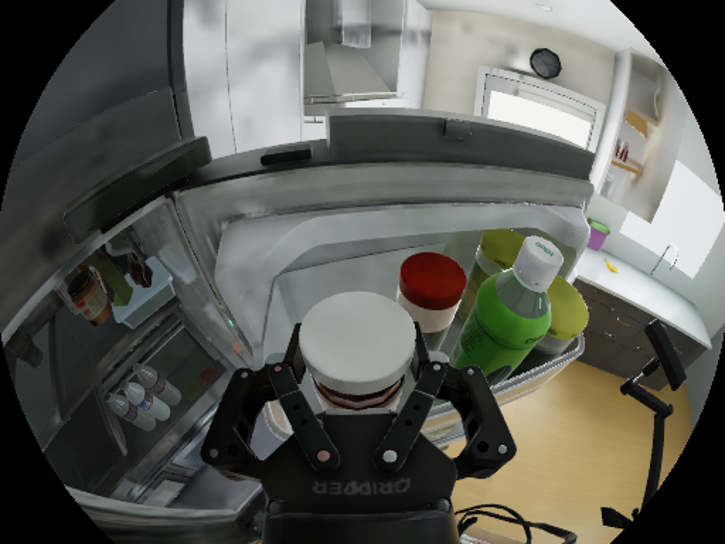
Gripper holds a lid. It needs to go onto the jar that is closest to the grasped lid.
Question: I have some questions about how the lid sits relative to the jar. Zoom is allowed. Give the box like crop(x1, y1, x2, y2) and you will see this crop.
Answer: crop(290, 290, 450, 450)
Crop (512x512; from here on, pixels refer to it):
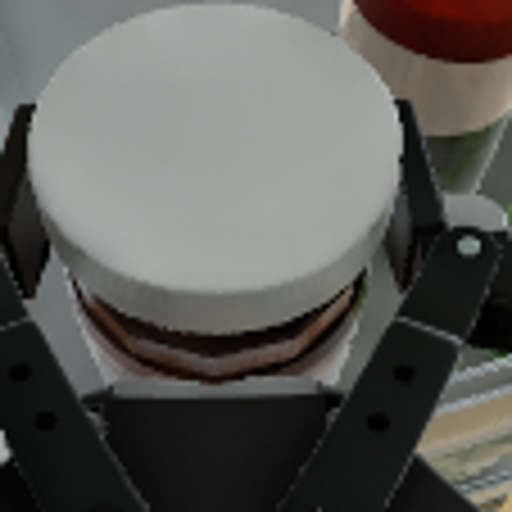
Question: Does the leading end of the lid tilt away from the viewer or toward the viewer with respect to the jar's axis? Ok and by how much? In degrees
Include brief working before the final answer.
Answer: If it were straight, the lid would be seen about 32° from end-on
It's seen about 36° from end-on
Its rear end leans 36 - 32 = 4° away from the viewer, so its leading end points toward the viewer
Answer: 4 deg toward
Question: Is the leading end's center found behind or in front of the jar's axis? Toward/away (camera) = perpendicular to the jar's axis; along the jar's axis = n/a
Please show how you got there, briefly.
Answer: Leading end at [215, 174], jar at [216, 215]
Gap along the axis ≈ 13.2 mm
Pushed straight on, it lands at [216, 204]
Its miss has a component of 10.2 px away from the viewer
Scale that way ≈ 3.91 px/mm
Offset = 10.2 / 3.91 = 2.6 mm
Answer: behind
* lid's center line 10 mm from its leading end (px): [215, 144]
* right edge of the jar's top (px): [367, 207]
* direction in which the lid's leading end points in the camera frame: [-0.01, 0.79, 0.61]
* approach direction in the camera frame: [0.00, 0.74, 0.67]
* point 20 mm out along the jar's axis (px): [214, 167]
